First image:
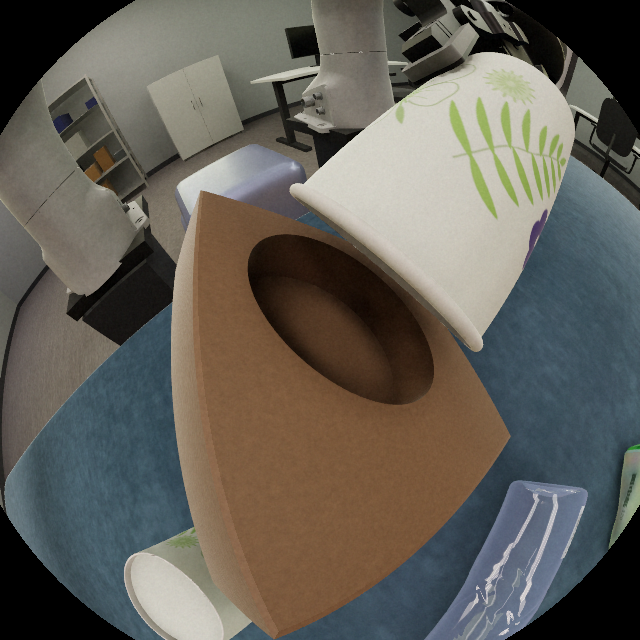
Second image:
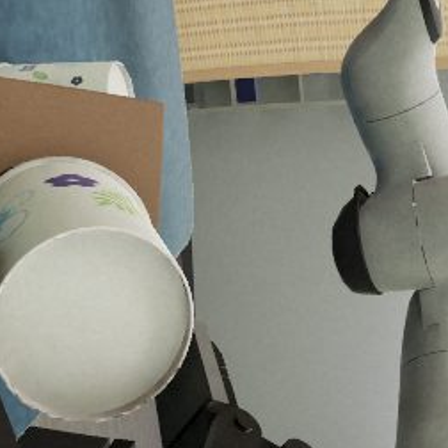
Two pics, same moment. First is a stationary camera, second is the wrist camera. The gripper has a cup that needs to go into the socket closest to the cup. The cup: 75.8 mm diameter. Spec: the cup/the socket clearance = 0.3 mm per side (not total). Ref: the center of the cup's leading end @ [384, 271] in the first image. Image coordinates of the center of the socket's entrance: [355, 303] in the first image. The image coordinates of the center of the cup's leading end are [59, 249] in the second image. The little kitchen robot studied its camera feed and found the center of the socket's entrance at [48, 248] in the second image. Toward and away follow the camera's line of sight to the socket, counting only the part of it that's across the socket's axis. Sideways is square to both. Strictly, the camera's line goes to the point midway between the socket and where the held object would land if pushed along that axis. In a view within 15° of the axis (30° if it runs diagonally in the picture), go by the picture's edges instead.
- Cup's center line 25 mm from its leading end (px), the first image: [432, 212]
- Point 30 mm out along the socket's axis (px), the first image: [415, 235]
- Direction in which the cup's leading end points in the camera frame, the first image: [-0.60, 0.74, 0.29]
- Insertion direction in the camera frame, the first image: [-0.53, 0.64, 0.56]
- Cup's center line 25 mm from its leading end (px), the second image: [66, 266]
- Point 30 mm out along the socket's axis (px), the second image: [73, 252]
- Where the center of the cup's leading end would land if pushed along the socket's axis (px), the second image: [48, 248]
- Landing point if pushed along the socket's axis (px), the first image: [356, 303]
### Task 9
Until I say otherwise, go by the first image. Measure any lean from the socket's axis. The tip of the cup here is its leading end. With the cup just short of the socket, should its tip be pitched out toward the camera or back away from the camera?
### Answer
Back away from the camera
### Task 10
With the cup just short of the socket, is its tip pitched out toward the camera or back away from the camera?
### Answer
Out toward the camera
